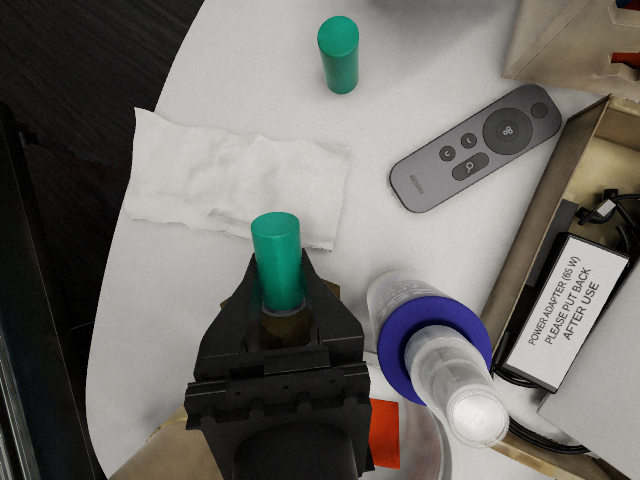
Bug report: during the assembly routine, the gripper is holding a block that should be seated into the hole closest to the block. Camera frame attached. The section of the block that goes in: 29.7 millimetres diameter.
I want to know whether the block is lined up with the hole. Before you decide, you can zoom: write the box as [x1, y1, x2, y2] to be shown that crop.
[210, 160, 390, 340]
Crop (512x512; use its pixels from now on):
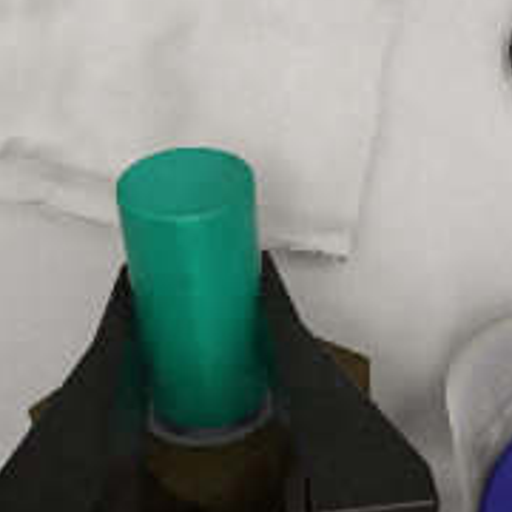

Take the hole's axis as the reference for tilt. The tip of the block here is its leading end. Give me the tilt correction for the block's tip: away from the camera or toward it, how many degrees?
Toward the camera, 5°

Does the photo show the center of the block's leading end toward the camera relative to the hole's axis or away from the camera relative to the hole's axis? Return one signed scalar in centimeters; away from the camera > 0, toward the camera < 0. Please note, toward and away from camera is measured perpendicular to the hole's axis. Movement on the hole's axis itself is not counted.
-0.04

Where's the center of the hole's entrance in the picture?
(210, 397)

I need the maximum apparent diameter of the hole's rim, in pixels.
123 px

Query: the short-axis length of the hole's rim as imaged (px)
77 px

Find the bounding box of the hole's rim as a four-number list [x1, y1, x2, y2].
[149, 360, 270, 438]

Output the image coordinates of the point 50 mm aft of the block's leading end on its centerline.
(188, 218)

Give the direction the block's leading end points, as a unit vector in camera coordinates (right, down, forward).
[0.03, 0.83, 0.56]

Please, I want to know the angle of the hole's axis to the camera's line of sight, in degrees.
51°

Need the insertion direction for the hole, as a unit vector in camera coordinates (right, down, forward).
[0.06, 0.87, 0.48]

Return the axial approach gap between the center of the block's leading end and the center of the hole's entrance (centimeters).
0.37 cm

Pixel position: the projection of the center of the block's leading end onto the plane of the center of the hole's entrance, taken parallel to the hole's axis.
(211, 398)

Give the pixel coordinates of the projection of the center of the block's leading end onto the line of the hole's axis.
(208, 385)
